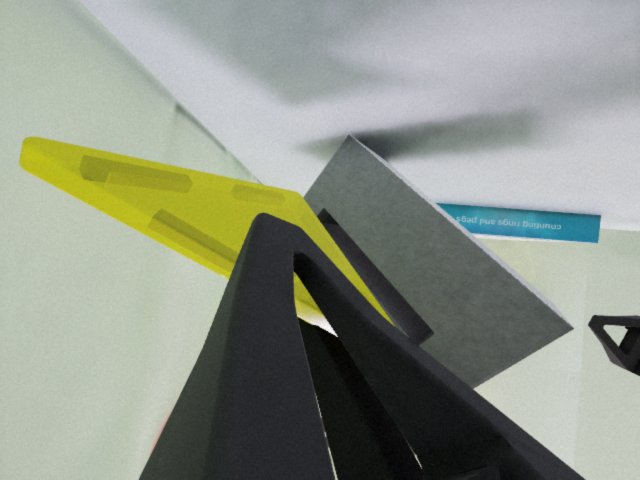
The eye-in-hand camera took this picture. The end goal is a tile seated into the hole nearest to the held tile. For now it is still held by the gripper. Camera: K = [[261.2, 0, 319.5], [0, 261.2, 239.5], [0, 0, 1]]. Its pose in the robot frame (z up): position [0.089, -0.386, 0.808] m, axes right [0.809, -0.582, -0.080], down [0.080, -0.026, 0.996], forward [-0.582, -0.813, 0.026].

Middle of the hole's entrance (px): (364, 268)
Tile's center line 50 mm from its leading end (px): (222, 303)
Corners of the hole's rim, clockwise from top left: (323, 207), (435, 333), (417, 347), (313, 221)
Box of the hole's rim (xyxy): [313, 207, 435, 347]
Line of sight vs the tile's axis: 29°
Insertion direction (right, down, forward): [0.58, 0.03, 0.81]
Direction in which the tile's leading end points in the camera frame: [0.55, -0.02, 0.83]
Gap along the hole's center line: 30 mm
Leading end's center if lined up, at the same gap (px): (328, 274)
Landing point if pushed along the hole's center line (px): (381, 266)
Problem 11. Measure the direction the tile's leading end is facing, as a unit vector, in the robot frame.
[-0.04, -1.00, -0.04]
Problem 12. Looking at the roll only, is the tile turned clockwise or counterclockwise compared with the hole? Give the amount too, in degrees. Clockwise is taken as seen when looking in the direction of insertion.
Clockwise, 6°
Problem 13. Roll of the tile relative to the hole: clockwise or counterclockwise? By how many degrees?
Clockwise, 6°
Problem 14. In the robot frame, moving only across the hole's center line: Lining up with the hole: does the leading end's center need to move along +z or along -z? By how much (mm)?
+z, 2 mm
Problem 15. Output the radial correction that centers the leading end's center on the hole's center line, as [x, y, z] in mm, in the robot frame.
[-7.8, 0.0, 2.3]
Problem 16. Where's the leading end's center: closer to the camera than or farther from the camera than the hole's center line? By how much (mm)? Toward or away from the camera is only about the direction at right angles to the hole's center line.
Closer, 8 mm
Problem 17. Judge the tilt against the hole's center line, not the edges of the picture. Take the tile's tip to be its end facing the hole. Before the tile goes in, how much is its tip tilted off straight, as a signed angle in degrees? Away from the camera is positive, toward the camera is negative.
+2°
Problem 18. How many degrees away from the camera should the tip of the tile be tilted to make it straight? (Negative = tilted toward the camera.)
-2°
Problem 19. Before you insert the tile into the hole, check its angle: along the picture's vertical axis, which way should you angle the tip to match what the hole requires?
Down
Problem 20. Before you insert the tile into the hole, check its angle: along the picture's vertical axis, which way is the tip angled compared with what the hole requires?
Up
